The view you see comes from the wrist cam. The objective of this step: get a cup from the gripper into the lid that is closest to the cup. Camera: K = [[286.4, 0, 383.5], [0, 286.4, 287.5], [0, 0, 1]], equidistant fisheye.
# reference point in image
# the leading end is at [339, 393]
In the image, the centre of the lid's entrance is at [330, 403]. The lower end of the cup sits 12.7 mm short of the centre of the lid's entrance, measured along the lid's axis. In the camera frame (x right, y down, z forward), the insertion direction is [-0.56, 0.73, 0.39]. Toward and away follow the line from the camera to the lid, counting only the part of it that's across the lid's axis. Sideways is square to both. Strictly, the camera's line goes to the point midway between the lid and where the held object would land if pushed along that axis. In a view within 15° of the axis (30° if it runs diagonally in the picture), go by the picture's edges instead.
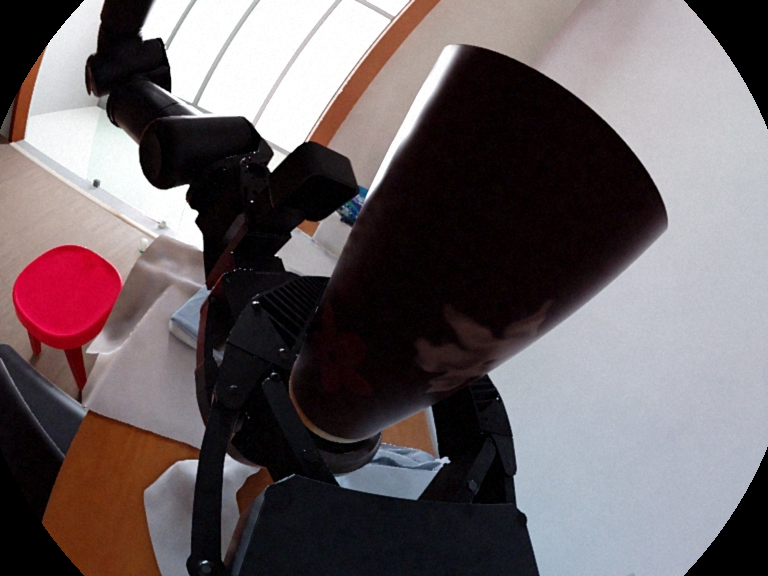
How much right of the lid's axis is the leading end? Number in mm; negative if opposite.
-0.4
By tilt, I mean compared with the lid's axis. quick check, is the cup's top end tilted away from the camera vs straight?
no
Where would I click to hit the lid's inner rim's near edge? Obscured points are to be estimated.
[300, 436]
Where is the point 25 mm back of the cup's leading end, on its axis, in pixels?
[355, 376]
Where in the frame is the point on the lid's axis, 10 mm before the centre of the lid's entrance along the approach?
[338, 396]
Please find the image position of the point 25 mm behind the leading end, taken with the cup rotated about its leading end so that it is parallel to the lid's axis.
[360, 370]
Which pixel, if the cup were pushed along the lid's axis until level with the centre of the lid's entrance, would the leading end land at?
[330, 403]
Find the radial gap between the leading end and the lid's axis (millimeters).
0.4
